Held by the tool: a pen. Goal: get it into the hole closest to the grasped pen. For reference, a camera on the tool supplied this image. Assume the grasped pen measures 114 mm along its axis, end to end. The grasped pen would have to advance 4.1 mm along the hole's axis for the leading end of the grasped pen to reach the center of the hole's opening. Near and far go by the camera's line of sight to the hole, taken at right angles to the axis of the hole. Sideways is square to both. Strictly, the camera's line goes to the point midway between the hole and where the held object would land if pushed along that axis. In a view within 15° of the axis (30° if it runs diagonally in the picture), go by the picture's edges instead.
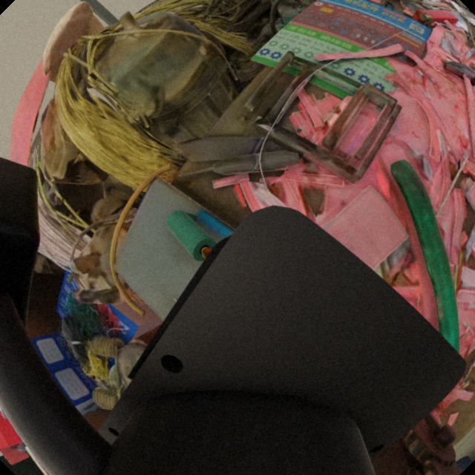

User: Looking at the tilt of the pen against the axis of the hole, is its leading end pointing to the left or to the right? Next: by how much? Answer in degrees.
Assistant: Can't tell exactly from this view: probably between 23° left and 7° right. A closer look or another angle would help.
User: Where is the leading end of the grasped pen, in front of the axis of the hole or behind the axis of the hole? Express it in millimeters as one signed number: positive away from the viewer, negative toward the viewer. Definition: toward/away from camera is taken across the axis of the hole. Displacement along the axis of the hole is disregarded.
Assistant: -4.8
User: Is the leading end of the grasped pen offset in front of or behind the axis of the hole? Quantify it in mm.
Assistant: In front, 4.8 mm
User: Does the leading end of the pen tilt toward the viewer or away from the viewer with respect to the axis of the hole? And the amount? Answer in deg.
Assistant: Unclear from this view: probably between 11° toward and 20° away. A closer look or another angle would help.
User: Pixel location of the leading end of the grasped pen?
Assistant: [204, 250]
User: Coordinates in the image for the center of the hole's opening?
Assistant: [204, 249]
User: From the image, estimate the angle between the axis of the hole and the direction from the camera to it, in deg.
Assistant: 48°
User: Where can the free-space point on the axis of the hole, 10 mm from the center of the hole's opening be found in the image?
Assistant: [211, 256]
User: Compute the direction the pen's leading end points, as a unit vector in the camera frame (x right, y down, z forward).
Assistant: [-0.61, -0.51, 0.60]
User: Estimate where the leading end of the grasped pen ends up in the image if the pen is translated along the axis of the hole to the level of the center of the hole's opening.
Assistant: [201, 247]
